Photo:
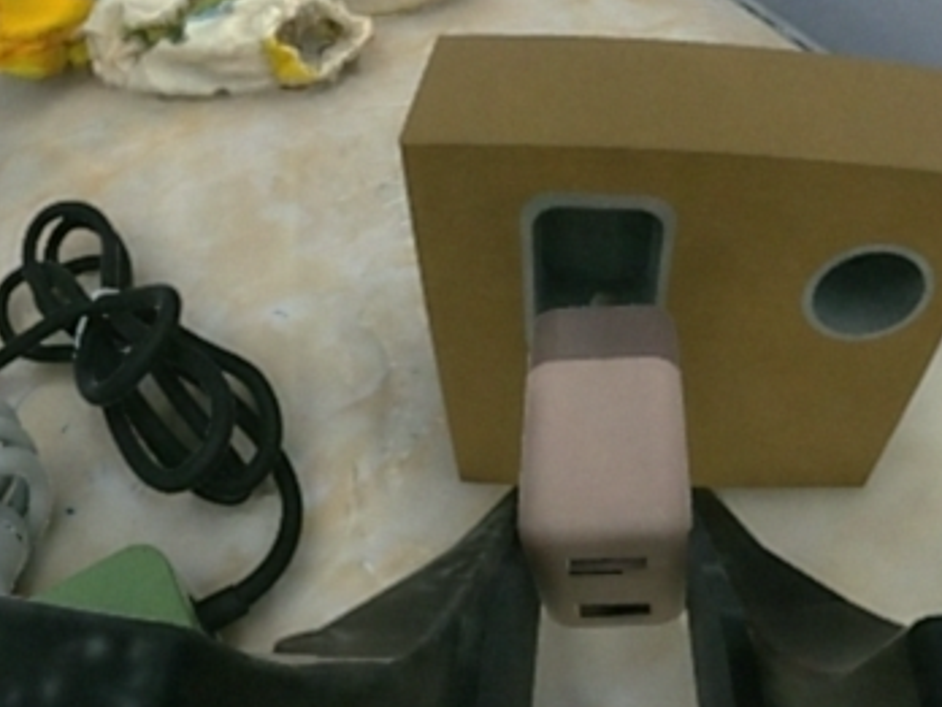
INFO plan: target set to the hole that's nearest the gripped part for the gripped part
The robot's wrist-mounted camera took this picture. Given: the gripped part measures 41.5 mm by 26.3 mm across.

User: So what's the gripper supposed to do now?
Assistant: Turn the gripped part 6° clockwise, as seen from its rear end. Move the gripped part 2.6 mm left and 1.0 mm closer to the camera. Then guide it straight in.

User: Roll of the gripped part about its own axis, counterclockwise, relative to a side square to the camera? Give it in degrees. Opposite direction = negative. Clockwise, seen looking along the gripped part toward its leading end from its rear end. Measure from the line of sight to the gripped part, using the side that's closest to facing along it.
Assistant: 3
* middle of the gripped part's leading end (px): (607, 314)
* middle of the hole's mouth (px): (595, 283)
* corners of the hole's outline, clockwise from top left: (531, 205), (666, 210), (649, 349), (535, 346)
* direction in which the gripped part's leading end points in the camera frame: [-0.04, -0.78, 0.63]
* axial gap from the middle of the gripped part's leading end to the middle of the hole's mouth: 8.2 mm
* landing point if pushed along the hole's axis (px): (607, 287)
